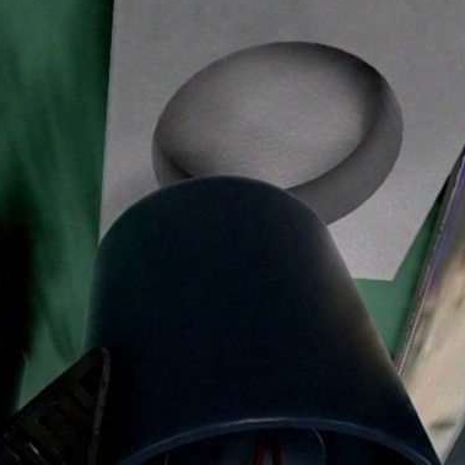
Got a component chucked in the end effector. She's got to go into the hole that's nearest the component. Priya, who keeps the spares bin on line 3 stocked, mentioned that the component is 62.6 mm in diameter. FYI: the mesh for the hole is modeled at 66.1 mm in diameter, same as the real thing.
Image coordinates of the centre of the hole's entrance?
(275,152)
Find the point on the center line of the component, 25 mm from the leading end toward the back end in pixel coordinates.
(225,349)
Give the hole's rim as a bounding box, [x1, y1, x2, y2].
[151, 41, 402, 238]
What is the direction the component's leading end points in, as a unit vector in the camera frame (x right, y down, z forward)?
[-0.03, -0.48, 0.87]
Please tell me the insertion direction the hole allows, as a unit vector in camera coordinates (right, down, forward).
[-0.01, -0.64, 0.77]
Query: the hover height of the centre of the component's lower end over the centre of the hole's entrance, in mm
25.6
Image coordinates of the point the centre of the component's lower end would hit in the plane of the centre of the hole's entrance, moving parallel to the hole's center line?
(207,208)
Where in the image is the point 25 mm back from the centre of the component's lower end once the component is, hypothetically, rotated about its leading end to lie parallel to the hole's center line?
(221,364)
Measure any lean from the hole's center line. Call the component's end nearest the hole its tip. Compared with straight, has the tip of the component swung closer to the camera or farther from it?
farther
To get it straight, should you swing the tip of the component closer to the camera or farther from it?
closer
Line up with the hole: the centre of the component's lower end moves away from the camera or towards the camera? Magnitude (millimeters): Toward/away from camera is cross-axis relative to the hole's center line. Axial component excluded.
16.6 mm towards
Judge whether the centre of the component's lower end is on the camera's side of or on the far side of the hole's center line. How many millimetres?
16.6 mm to the far side
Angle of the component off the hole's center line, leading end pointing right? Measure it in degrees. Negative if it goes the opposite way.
-4
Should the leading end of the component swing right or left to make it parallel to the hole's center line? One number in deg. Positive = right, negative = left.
4
